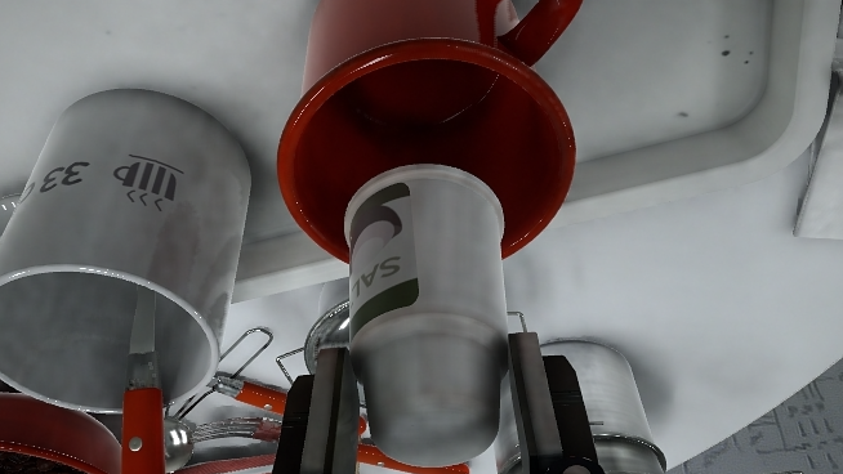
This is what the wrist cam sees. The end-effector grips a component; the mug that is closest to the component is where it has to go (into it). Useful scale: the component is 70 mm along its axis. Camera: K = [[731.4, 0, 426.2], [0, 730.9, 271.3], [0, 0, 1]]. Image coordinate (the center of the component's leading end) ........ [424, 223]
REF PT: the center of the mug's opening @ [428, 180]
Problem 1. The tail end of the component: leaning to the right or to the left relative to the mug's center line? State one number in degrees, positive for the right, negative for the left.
-2
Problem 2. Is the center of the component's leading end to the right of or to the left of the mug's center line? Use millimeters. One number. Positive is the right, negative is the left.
-2
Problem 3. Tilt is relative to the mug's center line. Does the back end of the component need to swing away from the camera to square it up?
No
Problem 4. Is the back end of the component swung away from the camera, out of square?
Yes
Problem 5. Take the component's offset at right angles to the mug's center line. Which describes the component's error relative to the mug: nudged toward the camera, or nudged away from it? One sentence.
It's nudged toward the camera.
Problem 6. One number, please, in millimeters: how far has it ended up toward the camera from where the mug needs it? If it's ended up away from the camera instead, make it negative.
+2 mm
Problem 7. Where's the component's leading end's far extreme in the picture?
[429, 276]
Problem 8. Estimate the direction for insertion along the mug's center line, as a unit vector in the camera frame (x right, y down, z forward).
[-0.06, -0.71, 0.70]
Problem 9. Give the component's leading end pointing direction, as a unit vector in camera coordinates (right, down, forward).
[-0.04, -0.74, 0.67]
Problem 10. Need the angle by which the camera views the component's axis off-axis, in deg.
44°
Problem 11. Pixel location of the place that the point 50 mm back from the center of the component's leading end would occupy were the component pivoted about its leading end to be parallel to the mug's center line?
[437, 364]
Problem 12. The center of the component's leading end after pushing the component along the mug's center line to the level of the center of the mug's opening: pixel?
[420, 177]
